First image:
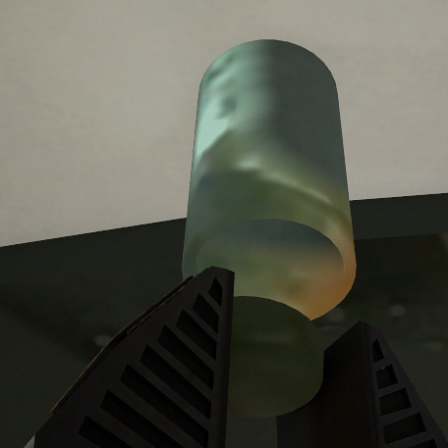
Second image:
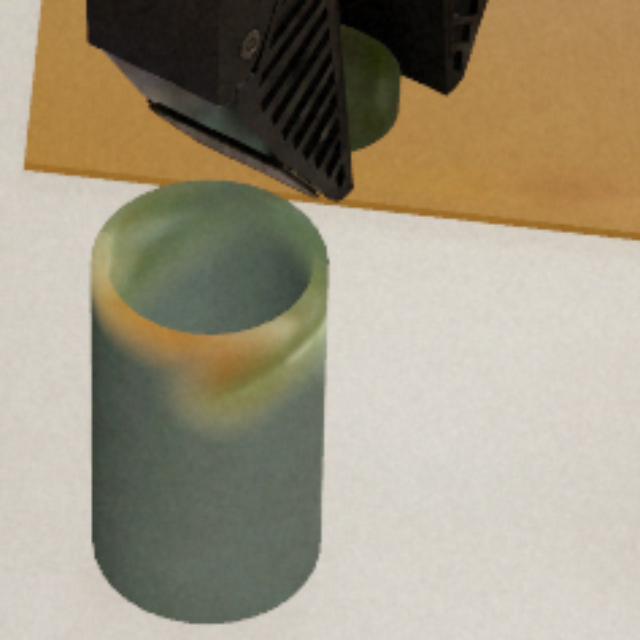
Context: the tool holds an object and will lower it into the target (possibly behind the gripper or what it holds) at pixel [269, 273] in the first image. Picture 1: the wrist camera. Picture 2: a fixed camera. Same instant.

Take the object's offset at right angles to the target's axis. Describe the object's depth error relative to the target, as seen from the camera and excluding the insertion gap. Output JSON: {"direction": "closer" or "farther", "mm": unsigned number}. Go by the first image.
{"direction": "closer", "mm": 16}
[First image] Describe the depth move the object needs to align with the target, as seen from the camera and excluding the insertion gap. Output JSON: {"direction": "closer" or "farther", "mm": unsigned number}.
{"direction": "farther", "mm": 16}
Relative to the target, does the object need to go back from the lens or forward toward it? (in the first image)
Back from the lens, 16 mm.
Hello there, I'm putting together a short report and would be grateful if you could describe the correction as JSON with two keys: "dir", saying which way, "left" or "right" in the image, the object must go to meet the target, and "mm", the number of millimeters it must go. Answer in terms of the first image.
{"dir": "right", "mm": 4}
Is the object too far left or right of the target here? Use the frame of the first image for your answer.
left
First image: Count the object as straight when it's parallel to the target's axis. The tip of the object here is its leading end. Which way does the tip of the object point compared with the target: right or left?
Right
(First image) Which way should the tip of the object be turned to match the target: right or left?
Left
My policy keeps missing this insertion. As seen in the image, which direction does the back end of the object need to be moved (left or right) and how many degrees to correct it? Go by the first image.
Right, 5 degrees
